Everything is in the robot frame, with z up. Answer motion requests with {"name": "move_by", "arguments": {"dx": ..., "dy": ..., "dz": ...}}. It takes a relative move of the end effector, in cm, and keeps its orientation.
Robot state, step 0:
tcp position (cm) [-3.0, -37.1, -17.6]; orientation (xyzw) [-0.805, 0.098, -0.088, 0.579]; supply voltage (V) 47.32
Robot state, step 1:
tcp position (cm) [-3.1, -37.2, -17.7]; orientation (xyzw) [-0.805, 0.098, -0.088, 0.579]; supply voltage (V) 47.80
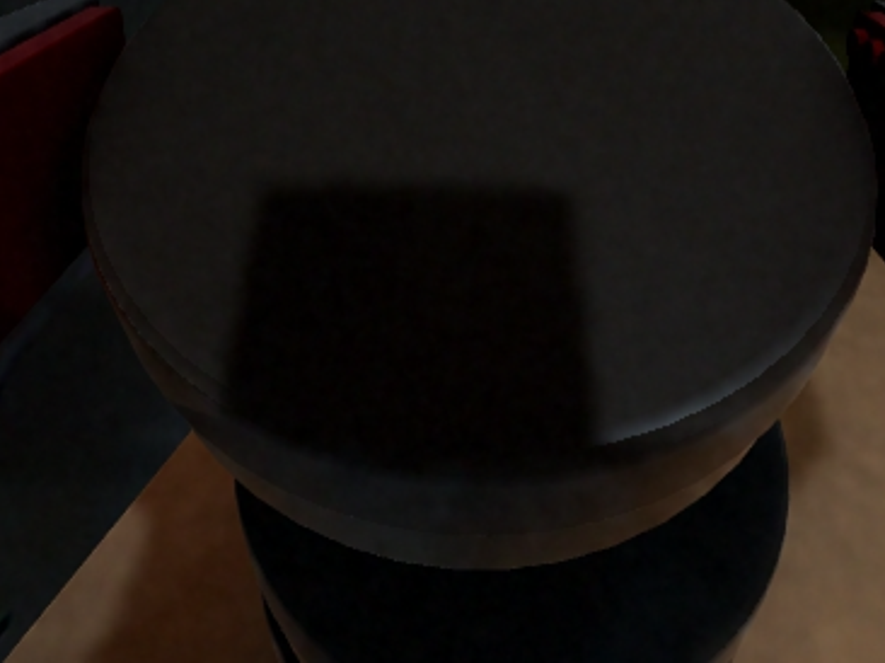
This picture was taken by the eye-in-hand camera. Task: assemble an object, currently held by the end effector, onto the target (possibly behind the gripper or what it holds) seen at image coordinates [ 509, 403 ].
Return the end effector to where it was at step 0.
{"name": "move_by", "arguments": {"dx": 0.1, "dy": 0.1, "dz": 0.1}}
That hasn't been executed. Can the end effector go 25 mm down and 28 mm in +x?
{"name": "move_by", "arguments": {"dx": 2.8, "dy": 0.0, "dz": -2.5}}
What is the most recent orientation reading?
[-0.805, 0.098, -0.088, 0.579]
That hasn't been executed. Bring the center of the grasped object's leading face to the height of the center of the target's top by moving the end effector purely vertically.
{"name": "move_by", "arguments": {"dx": 0.0, "dy": 0.0, "dz": -3.4}}
